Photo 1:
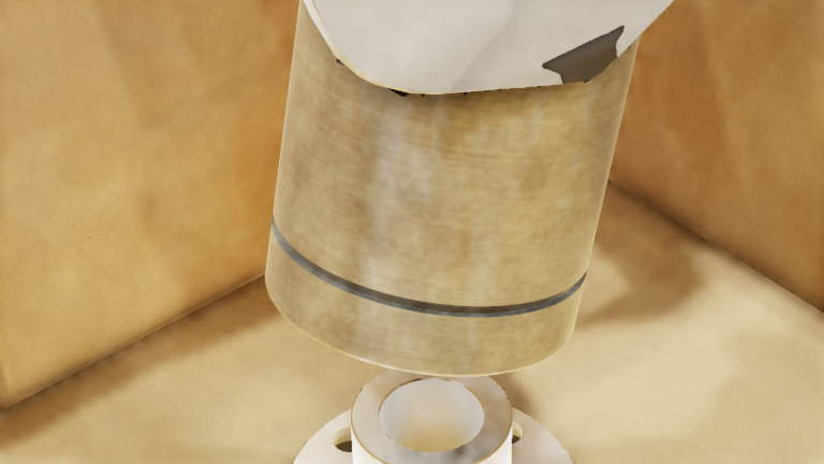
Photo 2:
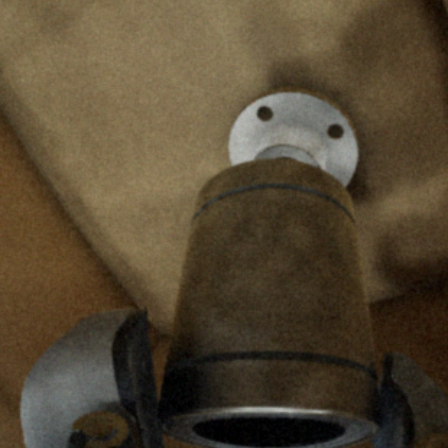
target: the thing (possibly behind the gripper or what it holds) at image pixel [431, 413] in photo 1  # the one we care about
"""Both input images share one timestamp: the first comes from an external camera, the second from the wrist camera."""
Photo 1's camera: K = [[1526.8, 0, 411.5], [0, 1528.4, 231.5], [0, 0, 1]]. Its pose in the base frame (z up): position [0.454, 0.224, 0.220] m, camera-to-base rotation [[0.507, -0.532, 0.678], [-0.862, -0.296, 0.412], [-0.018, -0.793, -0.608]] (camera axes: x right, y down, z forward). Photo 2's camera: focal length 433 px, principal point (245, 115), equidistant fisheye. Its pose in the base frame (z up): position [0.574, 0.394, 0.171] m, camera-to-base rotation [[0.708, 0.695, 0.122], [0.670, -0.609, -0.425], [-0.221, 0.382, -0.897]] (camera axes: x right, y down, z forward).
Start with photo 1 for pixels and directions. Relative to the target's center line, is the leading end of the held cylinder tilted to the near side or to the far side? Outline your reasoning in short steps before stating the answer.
If it were straight, the held cylinder would be seen about 50° from end-on
It's seen about 63° from end-on
Its rear end leans 63 - 50 = 13° to the far side, so its leading end points to the near side
Answer: near side
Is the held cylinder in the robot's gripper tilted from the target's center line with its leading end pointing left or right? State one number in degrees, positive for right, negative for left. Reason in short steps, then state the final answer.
Leading end at (420, 296)
30 mm back along its center line: (449, 127)
If it were straight, that would be at (417, 144)
The difference has a component of 33.2 px right
At about 6.5 px/mm, that's 33.2 / 6.5 = 5.1 mm
Its rear end leans asin(5.1 / 30) = 10° that way, so its leading end points left
Answer: -10
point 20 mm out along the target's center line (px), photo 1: (430, 327)
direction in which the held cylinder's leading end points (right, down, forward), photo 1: [-0.15, 0.89, 0.42]
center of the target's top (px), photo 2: (285, 178)
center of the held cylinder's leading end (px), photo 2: (273, 217)
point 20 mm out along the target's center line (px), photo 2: (276, 208)
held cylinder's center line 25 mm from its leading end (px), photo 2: (272, 282)
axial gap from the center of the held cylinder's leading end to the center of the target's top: 27.1 mm
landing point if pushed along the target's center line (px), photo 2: (285, 175)
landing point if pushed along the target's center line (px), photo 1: (422, 415)
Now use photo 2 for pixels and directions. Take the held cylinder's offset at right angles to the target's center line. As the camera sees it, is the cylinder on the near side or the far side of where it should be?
the near side
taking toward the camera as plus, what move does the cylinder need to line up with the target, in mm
-1.6 mm
